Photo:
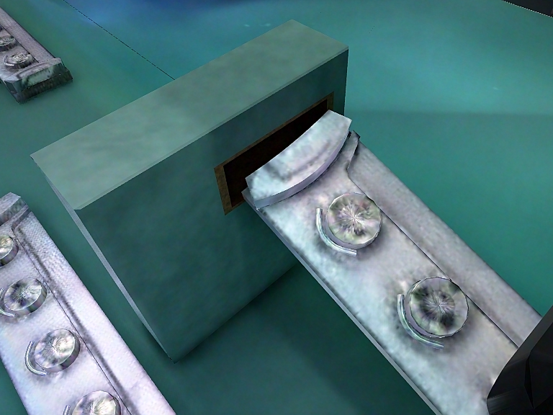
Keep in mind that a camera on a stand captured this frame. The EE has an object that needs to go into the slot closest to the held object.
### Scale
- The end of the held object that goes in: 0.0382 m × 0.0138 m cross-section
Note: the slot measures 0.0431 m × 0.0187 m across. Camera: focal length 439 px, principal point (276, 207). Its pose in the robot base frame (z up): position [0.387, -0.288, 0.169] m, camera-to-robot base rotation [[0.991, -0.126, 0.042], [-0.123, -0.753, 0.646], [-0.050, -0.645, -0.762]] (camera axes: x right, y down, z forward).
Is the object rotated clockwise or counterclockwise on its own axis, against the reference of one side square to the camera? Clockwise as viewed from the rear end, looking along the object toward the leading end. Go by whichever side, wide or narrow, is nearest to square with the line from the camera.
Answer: Clockwise
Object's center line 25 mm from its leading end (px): (344, 210)
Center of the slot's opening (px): (280, 152)
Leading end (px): (288, 152)
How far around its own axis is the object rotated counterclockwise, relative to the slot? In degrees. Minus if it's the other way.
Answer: 15
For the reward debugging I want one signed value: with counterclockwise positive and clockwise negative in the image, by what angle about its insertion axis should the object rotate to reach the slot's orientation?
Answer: -15°
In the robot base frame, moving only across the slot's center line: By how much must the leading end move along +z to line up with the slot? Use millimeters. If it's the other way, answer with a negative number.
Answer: -3.7
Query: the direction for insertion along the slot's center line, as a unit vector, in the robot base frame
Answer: [-0.58, 0.82, 0.00]
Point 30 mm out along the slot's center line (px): (350, 202)
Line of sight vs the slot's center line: 56°
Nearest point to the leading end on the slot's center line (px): (290, 160)
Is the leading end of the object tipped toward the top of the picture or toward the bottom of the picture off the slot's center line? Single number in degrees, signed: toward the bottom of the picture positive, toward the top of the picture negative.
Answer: -10
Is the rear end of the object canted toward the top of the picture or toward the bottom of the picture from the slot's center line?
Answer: Down
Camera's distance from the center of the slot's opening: 14.2 cm
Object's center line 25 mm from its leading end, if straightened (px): (349, 195)
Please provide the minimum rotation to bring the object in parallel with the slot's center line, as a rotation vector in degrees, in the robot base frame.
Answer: [-14, -10, 0]
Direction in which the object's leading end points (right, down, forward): [-0.65, -0.71, 0.26]
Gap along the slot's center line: 5.0 mm
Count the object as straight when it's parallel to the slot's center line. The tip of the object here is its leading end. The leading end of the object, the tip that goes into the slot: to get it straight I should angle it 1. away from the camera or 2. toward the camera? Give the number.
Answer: 1
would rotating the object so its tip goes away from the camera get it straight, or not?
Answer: yes
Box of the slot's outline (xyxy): [223, 98, 327, 207]
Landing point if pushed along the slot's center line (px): (277, 145)
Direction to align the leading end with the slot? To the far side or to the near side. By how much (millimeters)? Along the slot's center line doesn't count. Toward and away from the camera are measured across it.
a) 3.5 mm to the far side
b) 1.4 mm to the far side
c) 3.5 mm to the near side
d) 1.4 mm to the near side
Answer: a
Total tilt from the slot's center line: 17°
